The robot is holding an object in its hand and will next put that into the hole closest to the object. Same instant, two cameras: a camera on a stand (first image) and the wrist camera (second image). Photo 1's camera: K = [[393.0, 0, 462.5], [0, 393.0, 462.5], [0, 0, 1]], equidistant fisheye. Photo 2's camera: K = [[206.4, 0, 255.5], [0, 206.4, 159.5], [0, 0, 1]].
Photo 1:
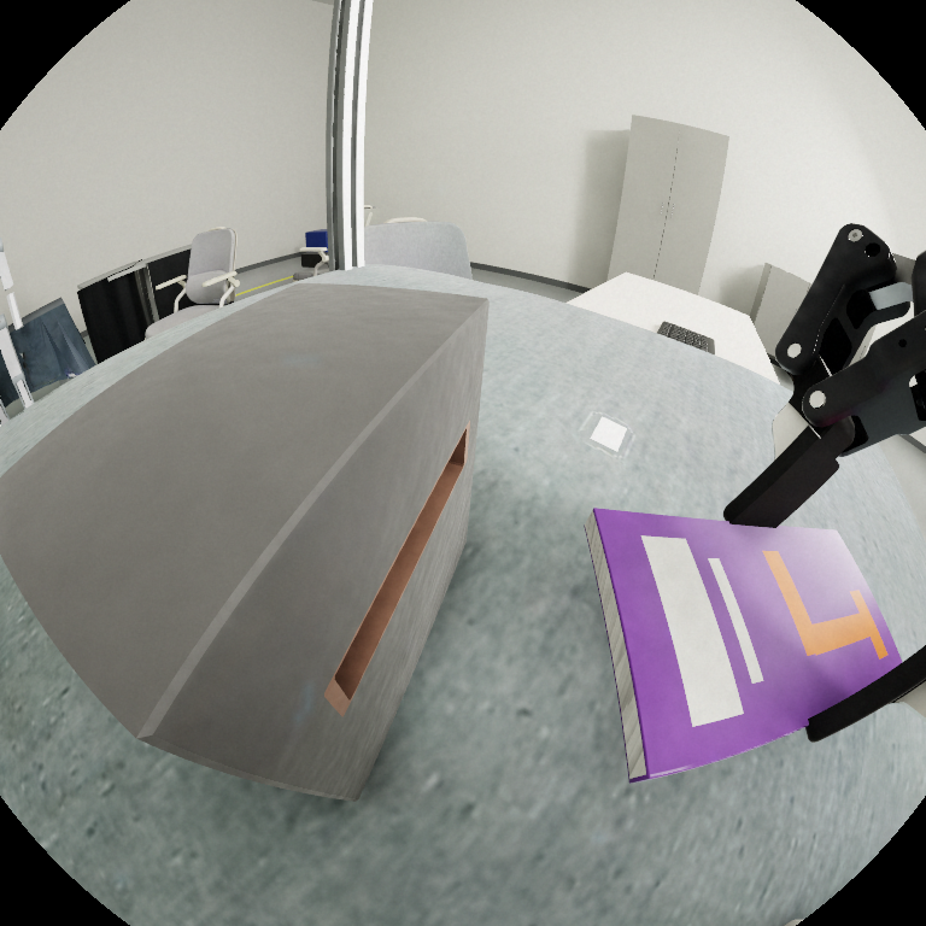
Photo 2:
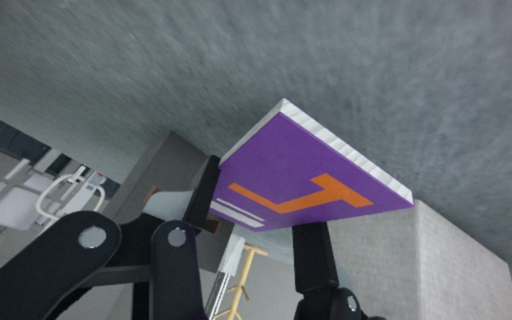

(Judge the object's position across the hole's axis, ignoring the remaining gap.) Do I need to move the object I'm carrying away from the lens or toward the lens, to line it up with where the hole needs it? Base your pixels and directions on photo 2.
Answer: I need to move it toward the lens.

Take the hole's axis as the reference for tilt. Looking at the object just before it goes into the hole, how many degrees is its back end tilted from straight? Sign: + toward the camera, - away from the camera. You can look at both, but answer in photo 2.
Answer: +13°

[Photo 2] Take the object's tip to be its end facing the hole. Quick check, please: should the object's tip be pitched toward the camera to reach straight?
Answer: Yes

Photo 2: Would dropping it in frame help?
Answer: Yes

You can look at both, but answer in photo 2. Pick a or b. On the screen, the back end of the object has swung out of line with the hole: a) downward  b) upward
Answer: b

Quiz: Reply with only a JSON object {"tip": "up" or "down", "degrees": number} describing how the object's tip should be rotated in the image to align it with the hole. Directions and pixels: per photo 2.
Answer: {"tip": "up", "degrees": 10}

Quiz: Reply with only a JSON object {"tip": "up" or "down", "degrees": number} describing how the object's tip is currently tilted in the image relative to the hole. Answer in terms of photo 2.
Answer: {"tip": "down", "degrees": 10}
